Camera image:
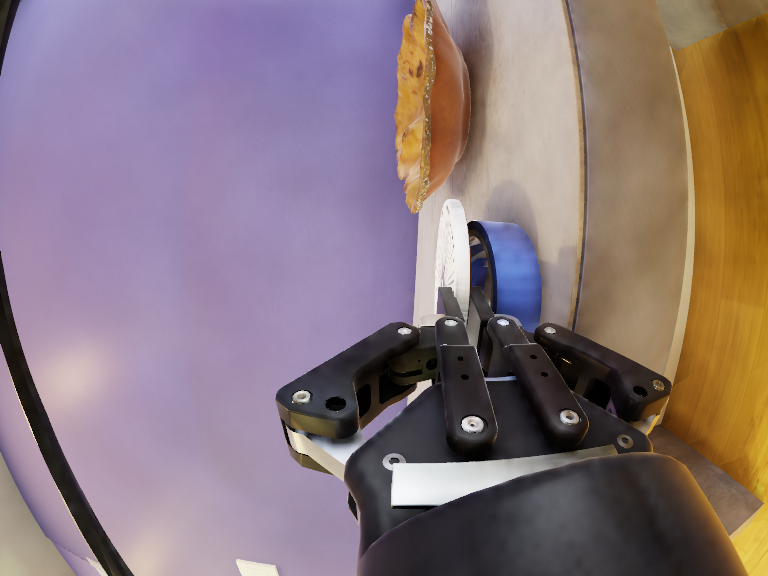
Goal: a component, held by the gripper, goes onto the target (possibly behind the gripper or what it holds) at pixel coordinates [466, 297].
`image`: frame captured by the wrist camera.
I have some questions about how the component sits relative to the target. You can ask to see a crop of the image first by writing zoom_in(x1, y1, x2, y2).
zoom_in(290, 140, 590, 440)
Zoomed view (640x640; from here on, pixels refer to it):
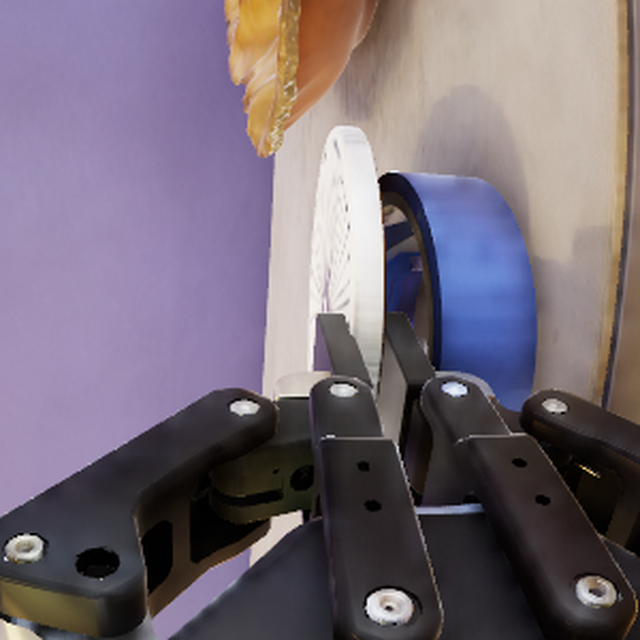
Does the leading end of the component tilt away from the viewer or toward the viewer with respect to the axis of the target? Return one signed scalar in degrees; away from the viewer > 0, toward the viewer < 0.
-7
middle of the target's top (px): (376, 336)
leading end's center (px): (352, 308)
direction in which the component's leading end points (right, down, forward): [1.00, 0.03, -0.06]
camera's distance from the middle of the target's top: 20.5 cm
